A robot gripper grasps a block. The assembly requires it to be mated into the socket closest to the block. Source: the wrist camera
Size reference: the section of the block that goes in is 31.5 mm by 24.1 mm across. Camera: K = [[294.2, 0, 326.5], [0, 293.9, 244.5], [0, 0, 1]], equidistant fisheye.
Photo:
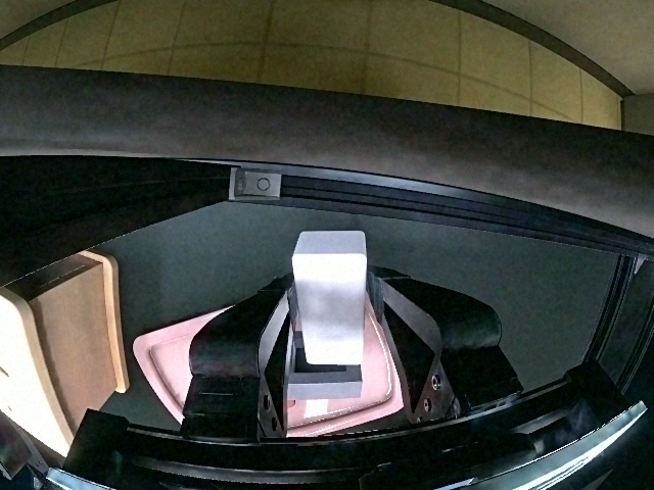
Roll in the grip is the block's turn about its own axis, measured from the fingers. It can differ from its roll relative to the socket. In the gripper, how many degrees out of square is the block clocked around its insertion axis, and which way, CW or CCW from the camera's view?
8° CW

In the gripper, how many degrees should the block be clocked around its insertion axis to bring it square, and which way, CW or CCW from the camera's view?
8° CCW

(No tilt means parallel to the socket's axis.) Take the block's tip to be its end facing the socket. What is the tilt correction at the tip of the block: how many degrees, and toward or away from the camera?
7° away from the camera

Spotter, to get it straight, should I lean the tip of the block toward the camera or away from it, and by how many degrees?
Away from the camera, 7°

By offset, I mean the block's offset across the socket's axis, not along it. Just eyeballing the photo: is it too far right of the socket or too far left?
It's too far right.

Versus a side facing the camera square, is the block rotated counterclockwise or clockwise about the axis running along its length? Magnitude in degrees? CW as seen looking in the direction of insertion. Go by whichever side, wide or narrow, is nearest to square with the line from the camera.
Clockwise, 5°

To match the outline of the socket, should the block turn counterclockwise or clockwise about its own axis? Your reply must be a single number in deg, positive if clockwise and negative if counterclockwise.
-5

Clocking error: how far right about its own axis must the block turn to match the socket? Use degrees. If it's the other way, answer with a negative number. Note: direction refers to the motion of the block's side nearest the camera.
+5
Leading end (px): (335, 349)
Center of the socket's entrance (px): (319, 354)
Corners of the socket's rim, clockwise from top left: (293, 338), (344, 336), (347, 371), (291, 372)
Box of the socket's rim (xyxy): [291, 336, 347, 372]
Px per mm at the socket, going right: 1.7
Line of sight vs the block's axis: 40°
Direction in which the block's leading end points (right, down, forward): [0.05, 0.87, 0.49]
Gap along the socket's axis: 4.5 mm
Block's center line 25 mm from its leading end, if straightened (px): (334, 324)
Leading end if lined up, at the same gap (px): (318, 350)
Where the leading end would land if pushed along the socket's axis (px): (335, 353)
